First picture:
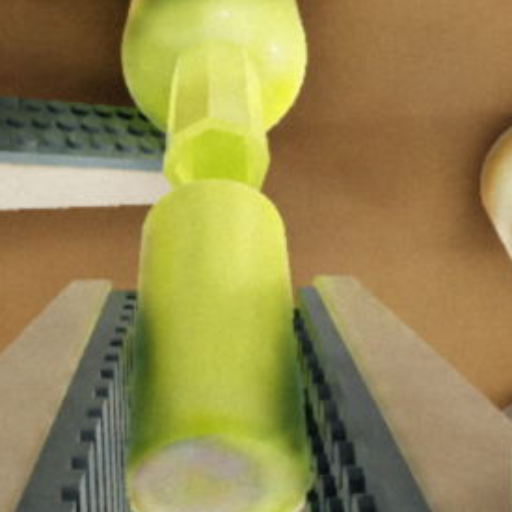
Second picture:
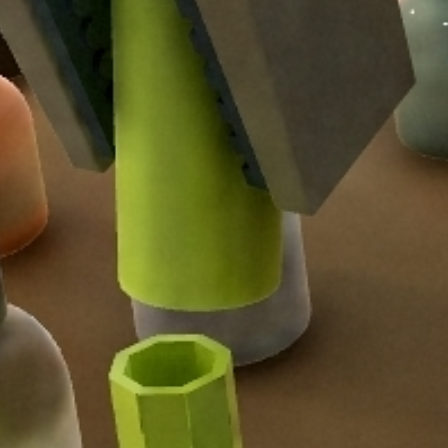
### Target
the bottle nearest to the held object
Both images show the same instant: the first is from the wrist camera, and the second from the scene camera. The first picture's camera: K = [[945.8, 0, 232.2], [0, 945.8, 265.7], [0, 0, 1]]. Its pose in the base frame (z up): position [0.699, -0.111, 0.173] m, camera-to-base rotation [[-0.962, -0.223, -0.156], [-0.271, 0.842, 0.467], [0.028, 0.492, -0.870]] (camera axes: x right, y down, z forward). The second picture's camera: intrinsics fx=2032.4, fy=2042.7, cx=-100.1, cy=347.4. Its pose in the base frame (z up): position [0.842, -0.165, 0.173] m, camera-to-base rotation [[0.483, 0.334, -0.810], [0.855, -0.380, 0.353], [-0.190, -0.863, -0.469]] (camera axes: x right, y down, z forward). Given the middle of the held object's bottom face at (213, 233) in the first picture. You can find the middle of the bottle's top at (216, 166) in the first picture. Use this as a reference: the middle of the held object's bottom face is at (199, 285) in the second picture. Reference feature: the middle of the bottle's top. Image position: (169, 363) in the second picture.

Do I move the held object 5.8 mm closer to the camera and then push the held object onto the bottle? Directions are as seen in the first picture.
Not yet. Swing the held object's tail end 11° closer to the camera, pivoting on its leading end. Then make that move, and push it straight on.
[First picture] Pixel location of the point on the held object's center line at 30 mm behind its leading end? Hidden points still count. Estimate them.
(216, 431)
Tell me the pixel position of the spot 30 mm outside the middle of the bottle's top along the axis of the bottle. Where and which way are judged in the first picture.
(220, 294)
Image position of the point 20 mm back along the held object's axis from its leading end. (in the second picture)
(199, 96)
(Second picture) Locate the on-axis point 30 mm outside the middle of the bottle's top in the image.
(129, 96)
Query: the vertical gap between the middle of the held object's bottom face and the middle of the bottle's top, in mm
6.4 mm
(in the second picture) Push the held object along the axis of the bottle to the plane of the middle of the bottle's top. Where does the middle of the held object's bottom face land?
(206, 338)
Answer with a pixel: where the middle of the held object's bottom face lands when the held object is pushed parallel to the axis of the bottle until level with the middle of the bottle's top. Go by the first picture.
(212, 209)
